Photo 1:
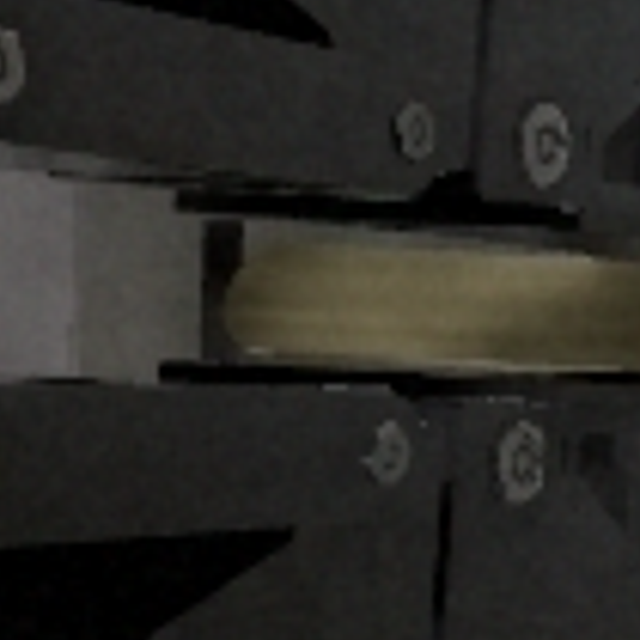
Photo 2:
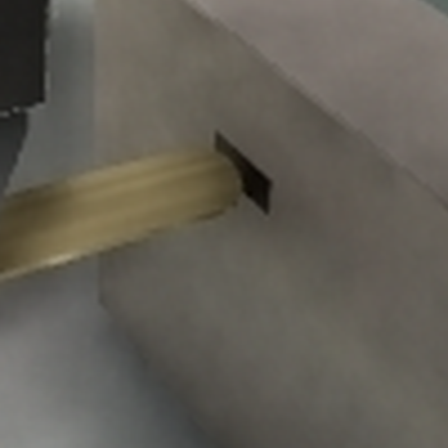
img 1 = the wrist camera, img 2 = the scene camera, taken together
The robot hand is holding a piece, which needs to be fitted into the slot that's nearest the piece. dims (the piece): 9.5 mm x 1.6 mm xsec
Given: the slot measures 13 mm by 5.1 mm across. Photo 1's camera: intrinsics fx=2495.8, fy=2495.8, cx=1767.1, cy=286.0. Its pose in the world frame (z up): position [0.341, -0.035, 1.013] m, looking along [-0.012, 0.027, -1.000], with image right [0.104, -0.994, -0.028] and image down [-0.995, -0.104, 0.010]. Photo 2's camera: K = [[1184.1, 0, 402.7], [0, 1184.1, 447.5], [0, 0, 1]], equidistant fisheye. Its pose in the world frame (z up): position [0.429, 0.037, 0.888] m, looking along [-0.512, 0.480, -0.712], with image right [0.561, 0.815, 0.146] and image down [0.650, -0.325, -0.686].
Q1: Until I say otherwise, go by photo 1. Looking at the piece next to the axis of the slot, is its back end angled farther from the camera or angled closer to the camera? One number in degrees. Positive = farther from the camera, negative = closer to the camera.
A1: -2
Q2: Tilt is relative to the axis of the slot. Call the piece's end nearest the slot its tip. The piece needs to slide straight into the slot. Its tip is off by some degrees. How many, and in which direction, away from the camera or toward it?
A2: 2 degrees, away from the camera.
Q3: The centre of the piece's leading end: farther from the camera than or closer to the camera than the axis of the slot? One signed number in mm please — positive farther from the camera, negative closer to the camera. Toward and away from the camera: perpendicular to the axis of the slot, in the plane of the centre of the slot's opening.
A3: -0.1
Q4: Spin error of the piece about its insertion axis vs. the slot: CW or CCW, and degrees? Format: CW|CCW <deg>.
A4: CW 22
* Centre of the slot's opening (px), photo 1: (221, 298)
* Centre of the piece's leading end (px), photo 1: (231, 297)
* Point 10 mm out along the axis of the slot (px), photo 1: (338, 303)
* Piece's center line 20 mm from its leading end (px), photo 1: (461, 309)
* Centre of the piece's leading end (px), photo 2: (235, 173)
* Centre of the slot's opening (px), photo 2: (241, 172)
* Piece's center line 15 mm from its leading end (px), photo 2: (125, 202)
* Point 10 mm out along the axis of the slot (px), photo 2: (170, 193)
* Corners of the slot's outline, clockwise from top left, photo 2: (215, 129), (271, 180), (268, 216), (213, 163)
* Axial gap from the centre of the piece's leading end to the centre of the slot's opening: 1.0 mm
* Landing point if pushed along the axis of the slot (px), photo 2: (242, 171)
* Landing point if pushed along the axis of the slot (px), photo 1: (220, 296)
